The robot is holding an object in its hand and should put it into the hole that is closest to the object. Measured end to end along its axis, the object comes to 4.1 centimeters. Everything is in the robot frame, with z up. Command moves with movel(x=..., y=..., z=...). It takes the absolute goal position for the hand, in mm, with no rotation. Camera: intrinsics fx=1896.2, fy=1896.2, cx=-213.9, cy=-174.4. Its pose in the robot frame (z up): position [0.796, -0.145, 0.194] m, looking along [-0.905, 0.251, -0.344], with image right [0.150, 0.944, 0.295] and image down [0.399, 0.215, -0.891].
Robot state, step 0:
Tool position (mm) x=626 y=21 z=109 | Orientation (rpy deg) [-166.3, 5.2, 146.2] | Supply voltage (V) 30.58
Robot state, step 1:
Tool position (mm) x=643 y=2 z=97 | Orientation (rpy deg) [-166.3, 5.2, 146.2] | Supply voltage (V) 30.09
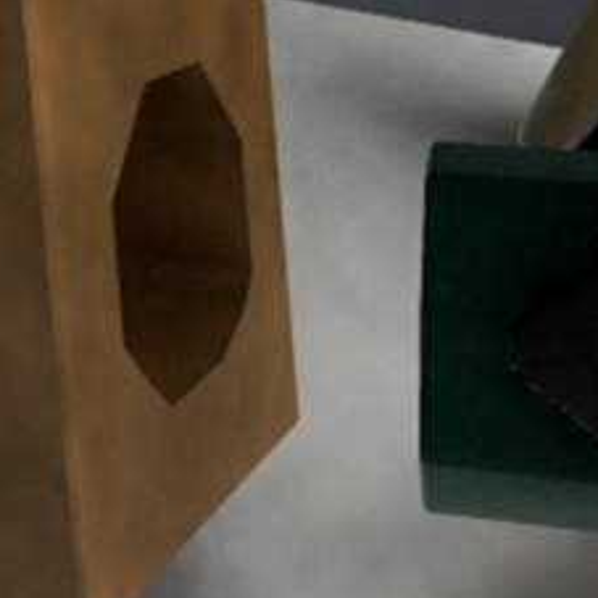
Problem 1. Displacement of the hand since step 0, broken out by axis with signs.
x=17 y=-19 z=-12

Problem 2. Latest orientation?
[-166.3, 5.2, 146.2]

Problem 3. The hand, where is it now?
x=643 y=2 z=97

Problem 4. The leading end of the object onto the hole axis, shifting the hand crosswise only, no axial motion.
movel(x=639, y=2, z=103)
